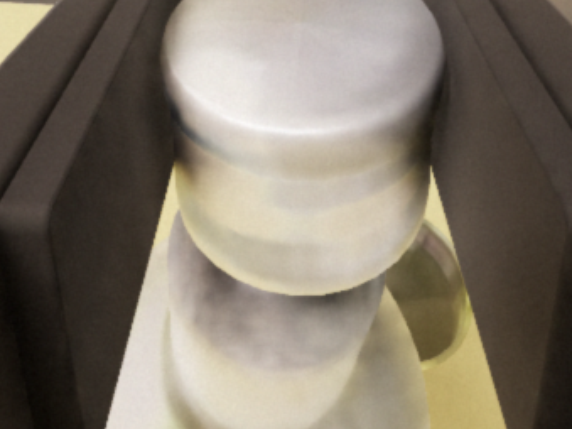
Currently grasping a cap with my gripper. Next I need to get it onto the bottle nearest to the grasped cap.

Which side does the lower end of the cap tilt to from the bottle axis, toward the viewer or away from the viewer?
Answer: Toward
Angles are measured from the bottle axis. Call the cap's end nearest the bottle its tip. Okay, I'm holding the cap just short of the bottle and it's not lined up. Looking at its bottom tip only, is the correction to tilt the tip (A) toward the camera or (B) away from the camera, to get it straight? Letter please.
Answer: B
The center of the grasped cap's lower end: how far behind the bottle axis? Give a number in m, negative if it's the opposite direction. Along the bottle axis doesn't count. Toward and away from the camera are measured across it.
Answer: 0.0030
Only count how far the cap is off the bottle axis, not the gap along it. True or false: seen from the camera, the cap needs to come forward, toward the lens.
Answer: True
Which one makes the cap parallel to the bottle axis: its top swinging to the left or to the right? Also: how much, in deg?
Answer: Right, 7 degrees
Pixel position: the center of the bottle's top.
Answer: [277, 245]
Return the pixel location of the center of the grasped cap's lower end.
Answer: [301, 177]
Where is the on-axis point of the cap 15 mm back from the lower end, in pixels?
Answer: [301, 78]
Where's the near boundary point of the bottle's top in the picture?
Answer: [253, 374]
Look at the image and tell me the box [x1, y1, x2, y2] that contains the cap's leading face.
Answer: [177, 89, 426, 302]
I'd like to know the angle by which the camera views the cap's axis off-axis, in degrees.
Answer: 40 degrees
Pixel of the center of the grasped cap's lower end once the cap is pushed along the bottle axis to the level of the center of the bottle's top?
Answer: [292, 223]
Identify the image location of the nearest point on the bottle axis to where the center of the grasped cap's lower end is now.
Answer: [285, 198]
